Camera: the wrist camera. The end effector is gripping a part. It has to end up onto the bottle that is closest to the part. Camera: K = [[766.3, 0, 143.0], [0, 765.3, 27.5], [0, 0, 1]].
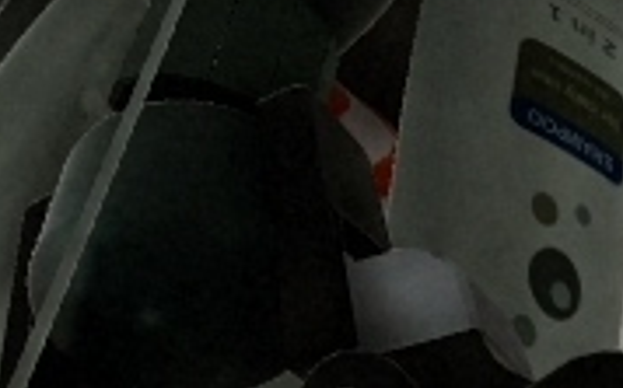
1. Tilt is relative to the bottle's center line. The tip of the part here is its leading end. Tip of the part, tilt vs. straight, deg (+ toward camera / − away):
-26°
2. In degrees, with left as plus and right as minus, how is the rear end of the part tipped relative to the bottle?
-7°
